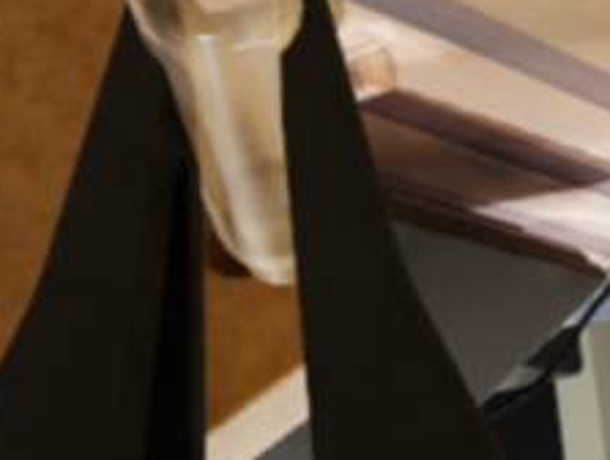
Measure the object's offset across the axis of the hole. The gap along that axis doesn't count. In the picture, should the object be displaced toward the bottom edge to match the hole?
No
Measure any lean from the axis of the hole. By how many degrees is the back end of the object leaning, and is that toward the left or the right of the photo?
4°, toward the right.
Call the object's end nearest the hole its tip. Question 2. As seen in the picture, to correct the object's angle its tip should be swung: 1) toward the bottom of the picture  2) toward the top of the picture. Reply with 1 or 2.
2
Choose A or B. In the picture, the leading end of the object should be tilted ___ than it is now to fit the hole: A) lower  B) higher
B
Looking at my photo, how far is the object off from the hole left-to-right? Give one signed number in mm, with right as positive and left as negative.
+7 mm
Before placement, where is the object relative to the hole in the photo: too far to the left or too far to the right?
It's too far to the right.
